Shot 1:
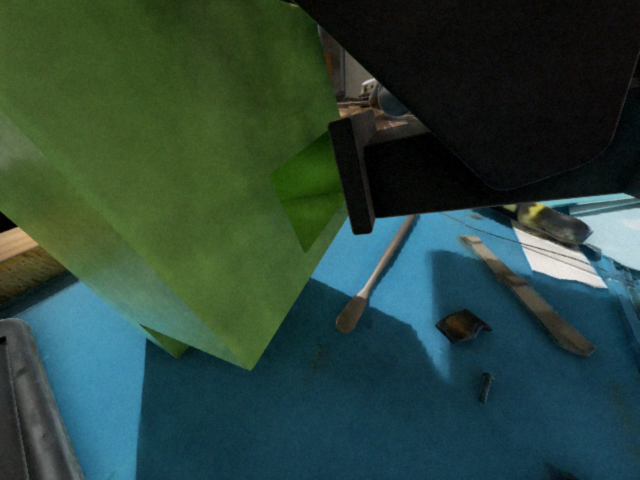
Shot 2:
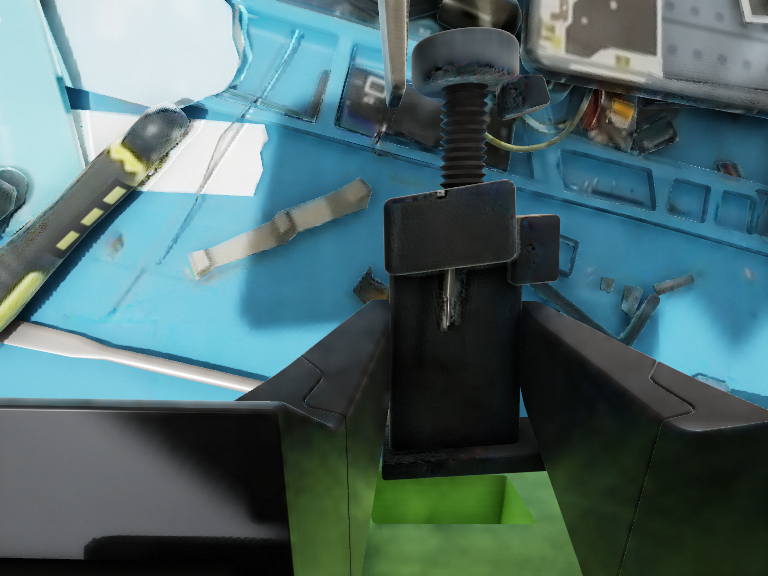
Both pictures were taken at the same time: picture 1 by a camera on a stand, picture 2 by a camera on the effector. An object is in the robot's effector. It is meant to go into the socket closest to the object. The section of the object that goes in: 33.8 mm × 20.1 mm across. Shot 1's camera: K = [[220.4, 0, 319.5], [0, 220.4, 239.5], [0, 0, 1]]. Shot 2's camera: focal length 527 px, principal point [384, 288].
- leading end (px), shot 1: [357, 162]
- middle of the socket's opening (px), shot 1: [320, 183]
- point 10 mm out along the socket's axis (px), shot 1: [356, 176]
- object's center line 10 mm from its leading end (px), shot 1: [404, 151]
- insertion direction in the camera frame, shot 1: [-0.85, 0.02, 0.53]
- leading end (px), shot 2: [463, 454]
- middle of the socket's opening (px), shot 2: [446, 496]
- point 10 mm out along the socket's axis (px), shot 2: [451, 454]
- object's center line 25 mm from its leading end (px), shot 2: [460, 338]
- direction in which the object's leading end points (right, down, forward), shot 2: [0.05, 0.99, 0.14]
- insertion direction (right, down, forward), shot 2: [-0.10, 0.98, 0.15]
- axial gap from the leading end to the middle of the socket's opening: 12 mm
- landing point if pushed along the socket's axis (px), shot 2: [456, 506]
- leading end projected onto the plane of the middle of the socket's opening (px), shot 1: [314, 172]

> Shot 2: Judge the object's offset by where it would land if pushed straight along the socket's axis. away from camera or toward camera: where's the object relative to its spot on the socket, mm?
toward camera, 3 mm

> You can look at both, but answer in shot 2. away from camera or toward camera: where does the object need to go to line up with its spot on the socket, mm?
away from camera, 3 mm

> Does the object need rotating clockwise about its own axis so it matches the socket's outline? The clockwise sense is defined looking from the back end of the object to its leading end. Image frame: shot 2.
no

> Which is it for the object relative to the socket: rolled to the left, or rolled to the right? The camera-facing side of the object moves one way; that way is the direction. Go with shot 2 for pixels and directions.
left

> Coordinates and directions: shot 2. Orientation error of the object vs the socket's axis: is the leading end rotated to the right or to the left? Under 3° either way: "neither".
right

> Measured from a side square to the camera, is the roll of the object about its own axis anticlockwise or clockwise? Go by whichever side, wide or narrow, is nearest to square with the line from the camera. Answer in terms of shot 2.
anticlockwise

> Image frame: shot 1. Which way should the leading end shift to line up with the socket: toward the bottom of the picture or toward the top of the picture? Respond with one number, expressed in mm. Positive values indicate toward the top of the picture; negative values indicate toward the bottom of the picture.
-3

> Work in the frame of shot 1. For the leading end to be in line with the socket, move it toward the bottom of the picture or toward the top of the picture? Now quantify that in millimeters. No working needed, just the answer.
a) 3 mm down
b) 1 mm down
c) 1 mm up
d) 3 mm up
a
